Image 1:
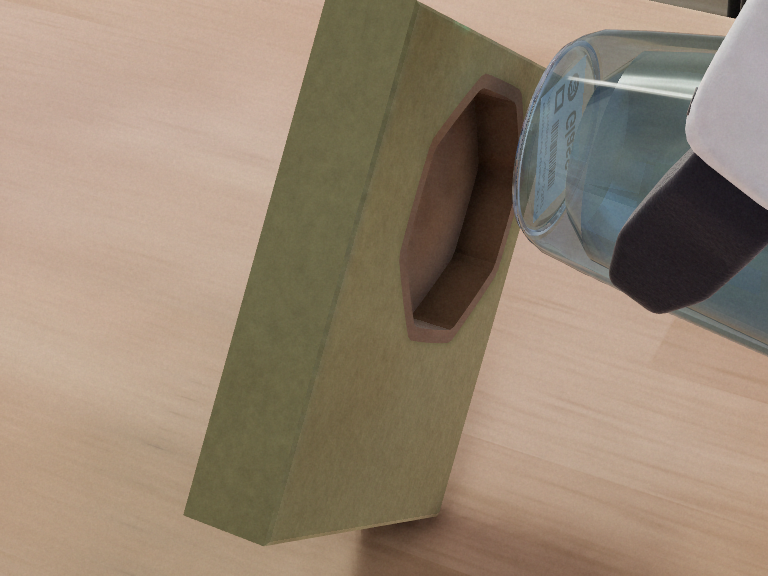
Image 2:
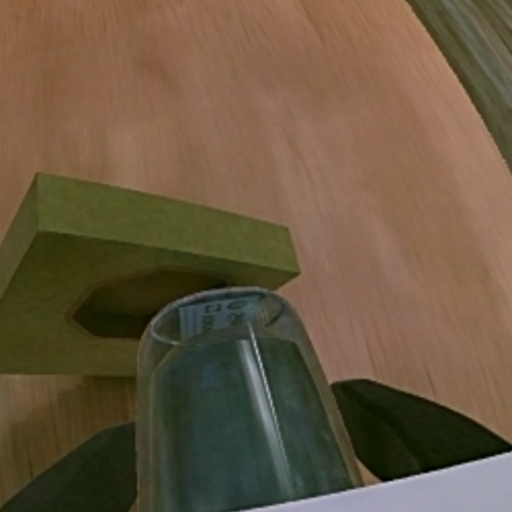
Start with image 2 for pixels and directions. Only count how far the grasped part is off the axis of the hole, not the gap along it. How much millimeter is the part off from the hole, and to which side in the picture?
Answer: 21.2 mm to the right
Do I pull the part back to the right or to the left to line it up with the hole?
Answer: left
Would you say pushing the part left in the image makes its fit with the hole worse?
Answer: No
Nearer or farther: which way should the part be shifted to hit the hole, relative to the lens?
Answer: Farther
